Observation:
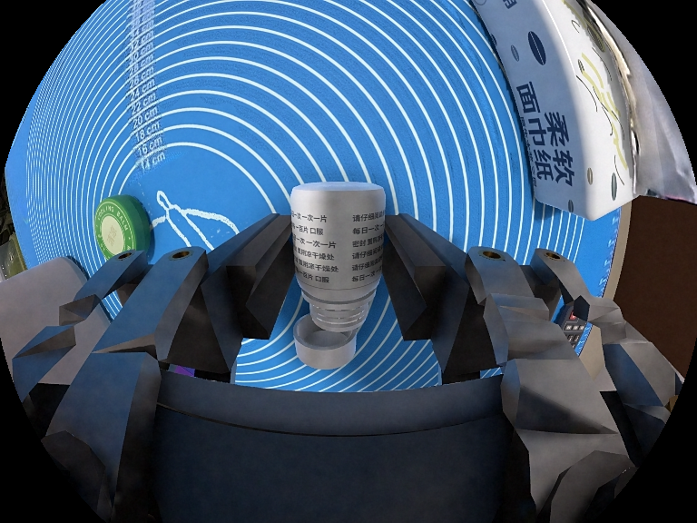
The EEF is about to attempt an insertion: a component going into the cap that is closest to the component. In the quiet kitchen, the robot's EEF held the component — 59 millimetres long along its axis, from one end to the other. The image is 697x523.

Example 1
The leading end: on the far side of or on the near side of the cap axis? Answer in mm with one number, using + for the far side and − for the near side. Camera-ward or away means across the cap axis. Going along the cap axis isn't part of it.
-4.0

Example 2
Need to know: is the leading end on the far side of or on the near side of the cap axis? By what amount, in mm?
4.0 mm to the near side

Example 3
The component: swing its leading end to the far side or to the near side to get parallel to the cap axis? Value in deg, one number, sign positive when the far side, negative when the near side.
1

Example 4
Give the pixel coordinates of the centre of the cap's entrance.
[324, 327]

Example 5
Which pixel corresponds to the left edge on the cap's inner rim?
[297, 328]

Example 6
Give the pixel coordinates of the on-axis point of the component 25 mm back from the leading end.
[338, 266]

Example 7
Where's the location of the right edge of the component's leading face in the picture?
[366, 314]

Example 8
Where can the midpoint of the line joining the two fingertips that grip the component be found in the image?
[338, 238]

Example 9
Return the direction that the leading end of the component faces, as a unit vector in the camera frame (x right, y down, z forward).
[-0.01, 0.93, 0.38]

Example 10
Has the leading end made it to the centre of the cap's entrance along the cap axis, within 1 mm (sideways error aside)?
no

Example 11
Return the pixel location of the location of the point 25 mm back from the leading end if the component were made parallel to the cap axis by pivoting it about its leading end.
[338, 266]

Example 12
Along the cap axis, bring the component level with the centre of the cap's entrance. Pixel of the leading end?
[339, 332]
